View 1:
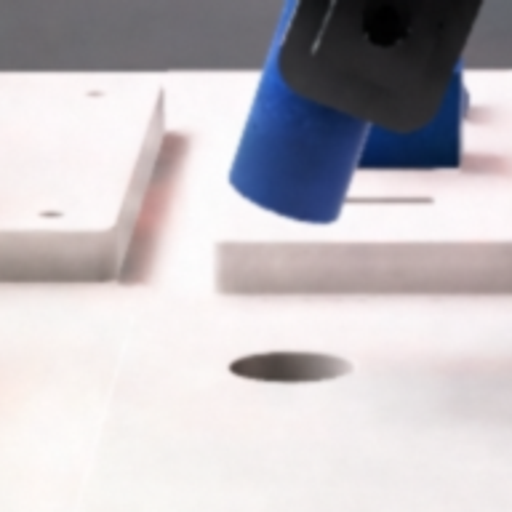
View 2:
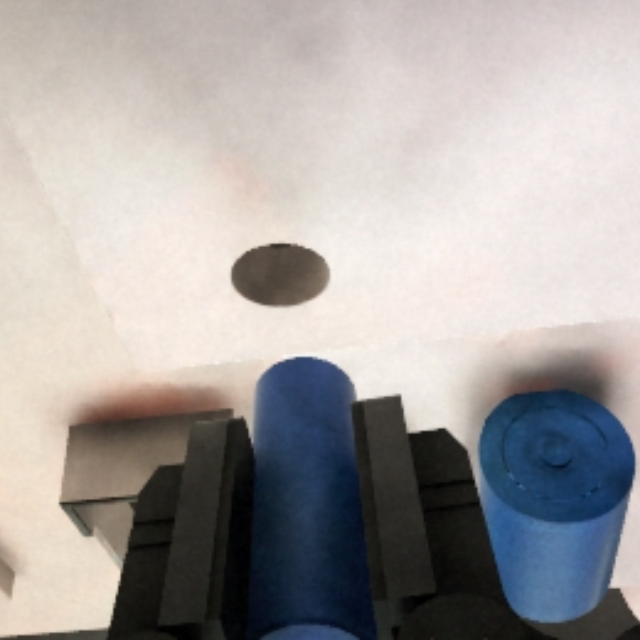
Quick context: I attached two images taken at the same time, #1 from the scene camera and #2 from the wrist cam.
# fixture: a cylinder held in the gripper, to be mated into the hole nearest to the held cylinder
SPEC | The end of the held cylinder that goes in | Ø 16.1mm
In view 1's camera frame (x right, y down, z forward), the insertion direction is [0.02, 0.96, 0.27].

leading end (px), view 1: (281, 202)
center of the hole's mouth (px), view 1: (293, 366)
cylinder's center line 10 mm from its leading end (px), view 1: (305, 133)
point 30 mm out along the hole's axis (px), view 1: (290, 148)
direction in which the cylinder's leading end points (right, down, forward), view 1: [-0.30, 0.90, 0.31]
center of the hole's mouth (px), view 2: (280, 276)
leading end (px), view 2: (305, 395)
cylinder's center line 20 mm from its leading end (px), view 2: (306, 486)
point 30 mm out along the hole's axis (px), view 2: (283, 431)
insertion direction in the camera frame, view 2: [-0.02, -0.78, 0.62]
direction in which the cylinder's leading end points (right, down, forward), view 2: [0.01, -0.54, 0.84]
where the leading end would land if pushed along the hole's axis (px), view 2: (301, 278)
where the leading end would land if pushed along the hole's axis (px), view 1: (283, 372)
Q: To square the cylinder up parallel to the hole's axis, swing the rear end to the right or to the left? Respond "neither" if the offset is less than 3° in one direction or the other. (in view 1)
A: left
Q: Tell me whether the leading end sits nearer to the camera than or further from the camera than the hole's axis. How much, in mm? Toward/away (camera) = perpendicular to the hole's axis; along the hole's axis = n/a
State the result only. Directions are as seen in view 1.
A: 3.3 mm nearer
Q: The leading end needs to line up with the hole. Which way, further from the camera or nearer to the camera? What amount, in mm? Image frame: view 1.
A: 3.3 mm further
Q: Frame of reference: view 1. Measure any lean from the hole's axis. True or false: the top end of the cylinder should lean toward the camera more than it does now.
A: False
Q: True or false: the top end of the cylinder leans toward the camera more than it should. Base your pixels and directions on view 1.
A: True
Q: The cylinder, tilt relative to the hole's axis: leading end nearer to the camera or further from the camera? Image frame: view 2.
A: further
